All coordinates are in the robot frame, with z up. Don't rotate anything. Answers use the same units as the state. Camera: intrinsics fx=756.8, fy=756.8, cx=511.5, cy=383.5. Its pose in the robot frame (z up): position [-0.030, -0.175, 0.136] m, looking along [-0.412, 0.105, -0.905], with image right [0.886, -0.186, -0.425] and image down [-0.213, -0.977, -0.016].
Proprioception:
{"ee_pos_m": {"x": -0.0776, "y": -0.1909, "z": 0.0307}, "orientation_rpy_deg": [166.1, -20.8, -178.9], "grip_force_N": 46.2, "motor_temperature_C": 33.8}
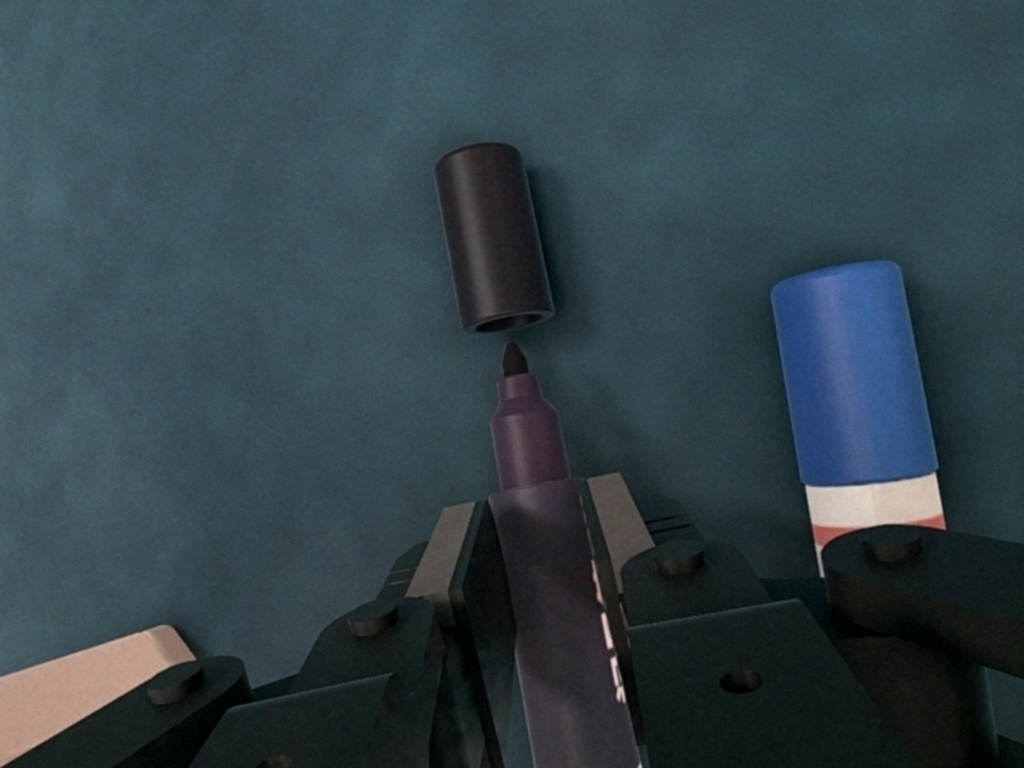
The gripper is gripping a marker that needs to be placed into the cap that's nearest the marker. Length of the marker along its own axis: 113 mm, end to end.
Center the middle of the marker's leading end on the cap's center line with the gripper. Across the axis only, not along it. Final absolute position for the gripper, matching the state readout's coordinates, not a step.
{"x": -0.0805, "y": -0.1909, "z": 0.0234}
